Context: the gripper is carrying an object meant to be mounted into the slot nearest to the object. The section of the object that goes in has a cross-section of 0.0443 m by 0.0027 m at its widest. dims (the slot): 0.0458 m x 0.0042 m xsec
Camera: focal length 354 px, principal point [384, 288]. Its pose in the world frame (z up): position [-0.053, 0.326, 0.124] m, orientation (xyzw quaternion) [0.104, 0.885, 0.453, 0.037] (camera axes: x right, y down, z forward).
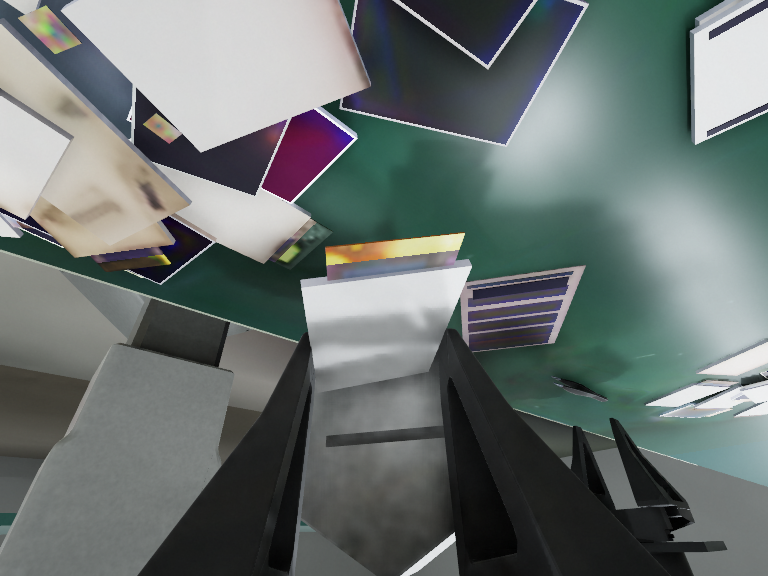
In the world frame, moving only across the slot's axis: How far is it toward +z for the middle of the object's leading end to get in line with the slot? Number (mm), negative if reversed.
20
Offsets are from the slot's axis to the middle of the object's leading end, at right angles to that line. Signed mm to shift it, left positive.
-3 mm
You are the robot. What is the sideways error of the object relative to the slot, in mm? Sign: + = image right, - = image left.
-3 mm
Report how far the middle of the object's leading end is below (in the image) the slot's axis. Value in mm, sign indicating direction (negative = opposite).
-20
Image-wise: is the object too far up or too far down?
Too far up
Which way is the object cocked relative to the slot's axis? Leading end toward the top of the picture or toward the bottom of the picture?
down
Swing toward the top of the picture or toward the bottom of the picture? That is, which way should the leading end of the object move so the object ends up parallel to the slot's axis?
up
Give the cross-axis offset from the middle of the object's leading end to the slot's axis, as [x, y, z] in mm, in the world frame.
[-2.0, 0.0, 19.9]
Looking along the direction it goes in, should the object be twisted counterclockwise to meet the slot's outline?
No.
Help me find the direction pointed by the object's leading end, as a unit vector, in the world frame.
[0.31, 0.95, 0.05]
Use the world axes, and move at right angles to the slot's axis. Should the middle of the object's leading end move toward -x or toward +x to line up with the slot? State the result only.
-x
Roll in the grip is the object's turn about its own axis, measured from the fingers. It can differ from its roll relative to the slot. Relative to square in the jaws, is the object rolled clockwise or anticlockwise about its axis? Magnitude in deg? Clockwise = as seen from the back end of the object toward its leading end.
anticlockwise, 11°
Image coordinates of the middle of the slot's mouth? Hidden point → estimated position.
[384, 436]
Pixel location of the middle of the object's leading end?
[374, 379]
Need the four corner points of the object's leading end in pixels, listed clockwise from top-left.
[318, 386], [425, 366], [427, 372], [319, 392]
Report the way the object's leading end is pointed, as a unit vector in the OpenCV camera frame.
[-0.09, 0.62, 0.78]
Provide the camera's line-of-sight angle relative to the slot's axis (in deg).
18°
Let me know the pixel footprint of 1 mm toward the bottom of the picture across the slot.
2.8
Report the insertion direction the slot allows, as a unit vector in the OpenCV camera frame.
[0.22, 0.57, 0.79]
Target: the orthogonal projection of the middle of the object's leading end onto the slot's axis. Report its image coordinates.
[380, 431]
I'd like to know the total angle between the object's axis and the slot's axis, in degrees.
18°
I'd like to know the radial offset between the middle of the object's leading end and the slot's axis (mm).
20 mm
